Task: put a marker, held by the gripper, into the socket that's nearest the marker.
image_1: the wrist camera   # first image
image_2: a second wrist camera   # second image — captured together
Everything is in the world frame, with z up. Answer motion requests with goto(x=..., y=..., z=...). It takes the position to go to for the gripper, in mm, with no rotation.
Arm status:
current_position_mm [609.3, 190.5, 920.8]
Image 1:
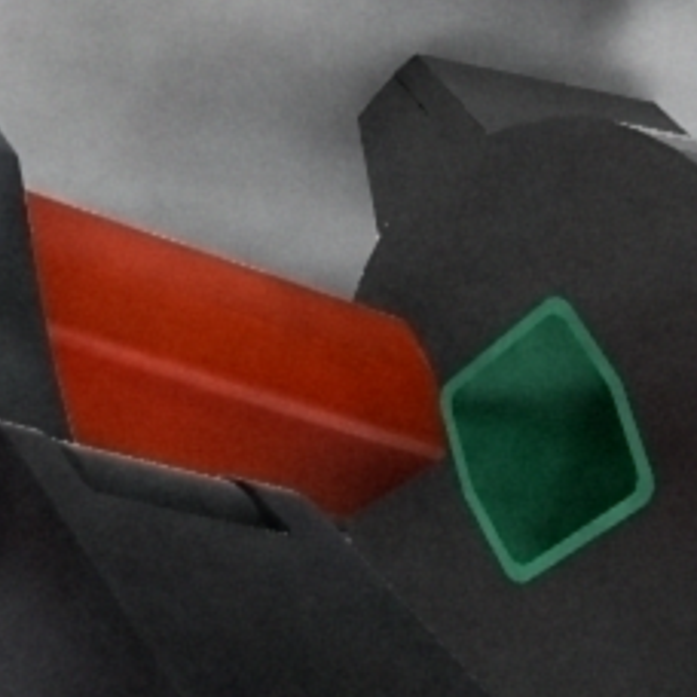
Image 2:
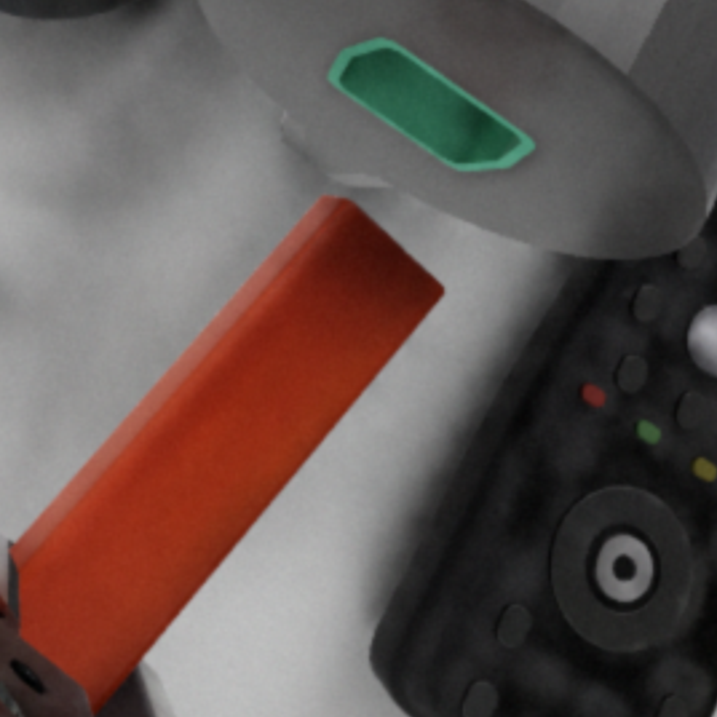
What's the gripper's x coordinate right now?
609.3
